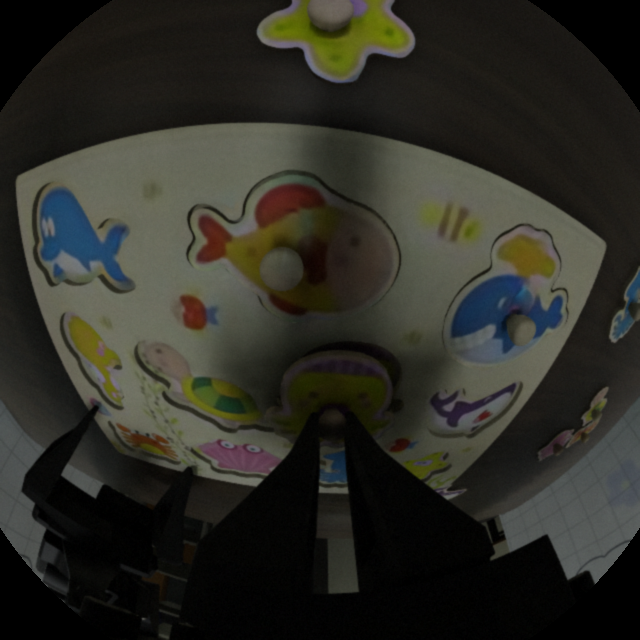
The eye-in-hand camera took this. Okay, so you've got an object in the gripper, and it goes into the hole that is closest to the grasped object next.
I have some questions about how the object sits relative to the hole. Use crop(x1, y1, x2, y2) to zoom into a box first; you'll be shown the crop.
crop(240, 280, 490, 530)
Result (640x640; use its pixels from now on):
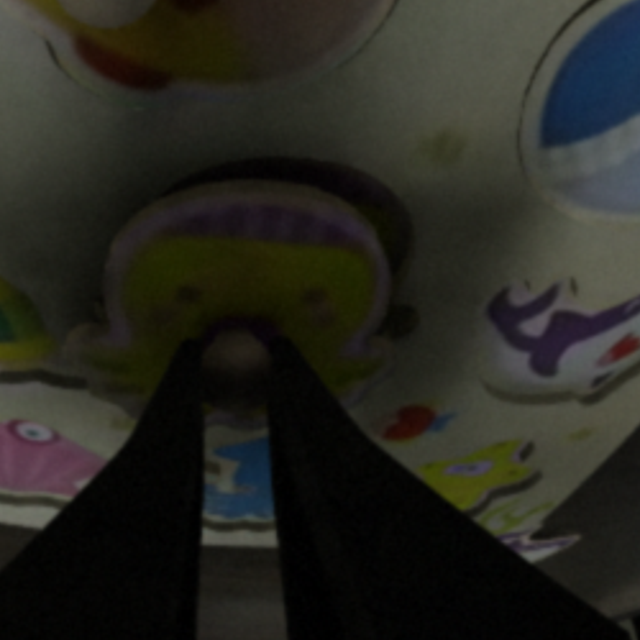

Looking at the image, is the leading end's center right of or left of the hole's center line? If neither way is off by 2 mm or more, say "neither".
left

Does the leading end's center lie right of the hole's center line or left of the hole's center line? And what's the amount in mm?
5 mm left

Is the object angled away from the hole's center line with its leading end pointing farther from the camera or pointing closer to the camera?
farther

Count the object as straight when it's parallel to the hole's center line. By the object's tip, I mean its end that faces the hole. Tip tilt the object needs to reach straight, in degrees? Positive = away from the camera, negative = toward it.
-6°

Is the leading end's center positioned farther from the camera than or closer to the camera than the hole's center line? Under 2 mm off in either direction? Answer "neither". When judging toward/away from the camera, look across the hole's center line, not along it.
neither

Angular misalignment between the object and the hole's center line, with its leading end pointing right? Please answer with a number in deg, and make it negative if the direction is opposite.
-1
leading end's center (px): [239, 327]
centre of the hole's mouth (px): [268, 297]
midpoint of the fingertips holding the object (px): [235, 363]
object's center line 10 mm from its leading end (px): [241, 369]
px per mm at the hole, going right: 5.6
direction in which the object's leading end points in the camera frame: [-0.01, -0.43, 0.90]
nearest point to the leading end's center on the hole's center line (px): [270, 323]
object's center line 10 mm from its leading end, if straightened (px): [241, 373]
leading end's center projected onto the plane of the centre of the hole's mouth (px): [237, 301]
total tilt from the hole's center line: 6 deg
